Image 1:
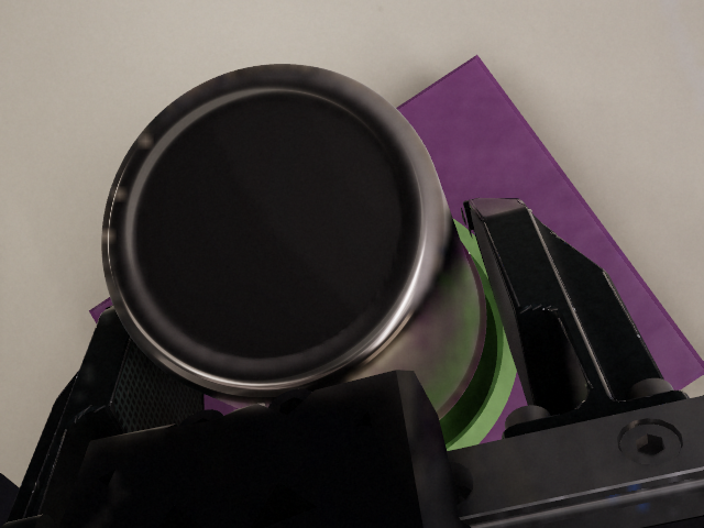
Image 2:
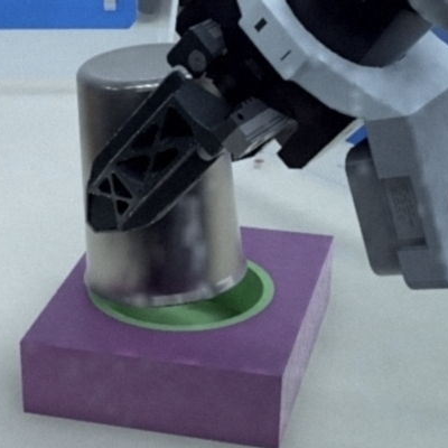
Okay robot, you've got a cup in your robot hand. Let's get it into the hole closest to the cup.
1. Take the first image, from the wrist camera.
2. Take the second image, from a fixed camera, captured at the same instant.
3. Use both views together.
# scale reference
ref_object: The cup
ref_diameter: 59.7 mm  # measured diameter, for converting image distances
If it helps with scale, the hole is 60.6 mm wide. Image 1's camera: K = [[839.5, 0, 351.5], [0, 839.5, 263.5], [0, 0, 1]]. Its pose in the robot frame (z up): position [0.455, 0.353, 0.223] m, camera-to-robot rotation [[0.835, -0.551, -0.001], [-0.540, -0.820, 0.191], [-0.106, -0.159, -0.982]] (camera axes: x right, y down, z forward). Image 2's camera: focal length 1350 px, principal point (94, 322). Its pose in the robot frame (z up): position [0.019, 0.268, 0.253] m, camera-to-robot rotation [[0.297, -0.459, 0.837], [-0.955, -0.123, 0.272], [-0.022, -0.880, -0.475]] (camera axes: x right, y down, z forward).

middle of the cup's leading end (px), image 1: (352, 317)
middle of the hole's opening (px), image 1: (370, 337)
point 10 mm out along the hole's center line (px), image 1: (366, 334)
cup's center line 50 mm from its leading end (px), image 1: (306, 267)
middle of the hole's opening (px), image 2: (180, 286)
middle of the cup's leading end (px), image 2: (165, 270)
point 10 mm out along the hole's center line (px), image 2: (180, 261)
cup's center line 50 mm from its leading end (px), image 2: (153, 140)
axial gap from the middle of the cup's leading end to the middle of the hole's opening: 5.9 mm
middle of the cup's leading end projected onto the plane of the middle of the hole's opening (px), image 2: (165, 285)
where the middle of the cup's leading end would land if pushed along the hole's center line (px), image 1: (355, 319)
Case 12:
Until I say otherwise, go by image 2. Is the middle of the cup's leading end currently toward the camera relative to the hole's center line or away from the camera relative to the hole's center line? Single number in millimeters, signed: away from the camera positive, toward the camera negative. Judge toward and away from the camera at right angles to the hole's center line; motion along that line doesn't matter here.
0.7
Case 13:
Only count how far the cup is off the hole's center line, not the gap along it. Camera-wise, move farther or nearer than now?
Nearer
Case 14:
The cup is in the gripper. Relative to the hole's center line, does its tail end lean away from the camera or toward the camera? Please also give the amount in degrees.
away, 1.0°
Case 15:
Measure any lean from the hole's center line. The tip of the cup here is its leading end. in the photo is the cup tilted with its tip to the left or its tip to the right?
right
